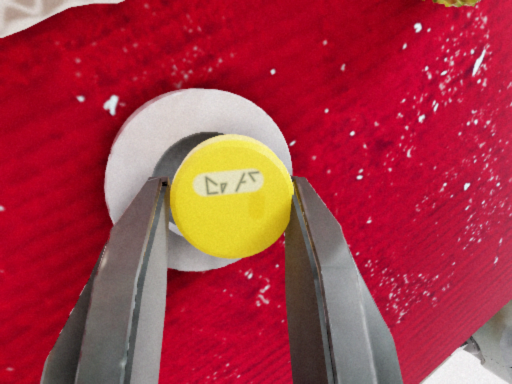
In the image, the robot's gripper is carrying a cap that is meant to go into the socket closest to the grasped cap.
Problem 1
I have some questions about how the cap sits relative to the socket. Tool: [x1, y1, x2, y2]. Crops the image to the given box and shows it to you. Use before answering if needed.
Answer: [120, 60, 340, 280]
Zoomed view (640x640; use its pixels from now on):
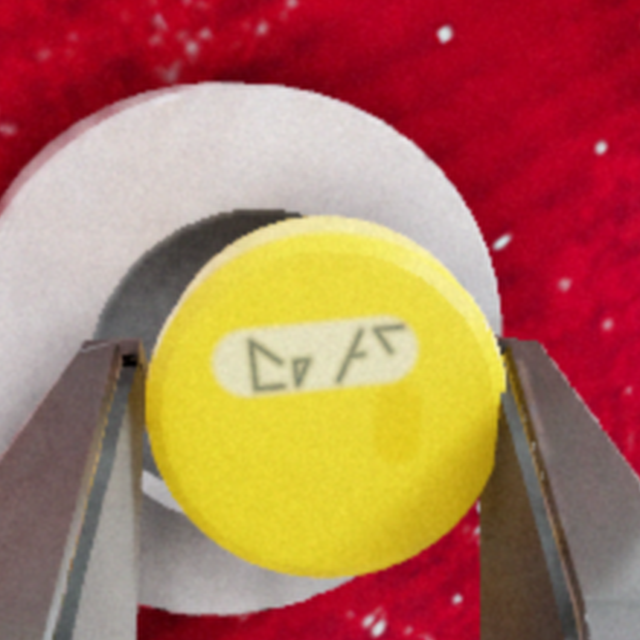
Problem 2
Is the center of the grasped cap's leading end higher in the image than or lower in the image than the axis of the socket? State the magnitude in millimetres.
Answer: higher, 0.1 mm
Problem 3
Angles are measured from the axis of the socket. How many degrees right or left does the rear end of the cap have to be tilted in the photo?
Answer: 16.0° right.
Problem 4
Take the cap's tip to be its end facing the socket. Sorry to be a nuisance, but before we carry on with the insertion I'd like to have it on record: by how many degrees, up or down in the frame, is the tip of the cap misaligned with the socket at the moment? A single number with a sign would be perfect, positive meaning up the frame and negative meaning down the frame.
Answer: -3.6°
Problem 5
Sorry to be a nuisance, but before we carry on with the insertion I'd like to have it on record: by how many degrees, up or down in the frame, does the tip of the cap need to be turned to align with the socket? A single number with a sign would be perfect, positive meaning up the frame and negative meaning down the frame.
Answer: +3.6°
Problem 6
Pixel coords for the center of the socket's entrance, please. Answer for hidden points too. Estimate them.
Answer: (259, 373)
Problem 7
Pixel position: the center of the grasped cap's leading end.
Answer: (326, 380)
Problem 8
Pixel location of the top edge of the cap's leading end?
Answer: (322, 216)
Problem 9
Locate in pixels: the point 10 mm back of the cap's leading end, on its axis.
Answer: (329, 410)
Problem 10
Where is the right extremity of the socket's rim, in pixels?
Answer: (410, 356)
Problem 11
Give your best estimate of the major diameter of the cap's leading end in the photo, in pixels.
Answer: 325 px
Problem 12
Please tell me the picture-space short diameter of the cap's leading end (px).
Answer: 312 px
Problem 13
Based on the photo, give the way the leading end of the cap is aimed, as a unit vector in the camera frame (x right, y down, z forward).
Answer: [-0.10, -0.26, 0.96]
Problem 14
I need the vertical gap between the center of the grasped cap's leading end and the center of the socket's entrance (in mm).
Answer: 4.7 mm
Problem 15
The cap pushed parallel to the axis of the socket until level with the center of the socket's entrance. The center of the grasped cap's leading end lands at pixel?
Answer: (312, 367)
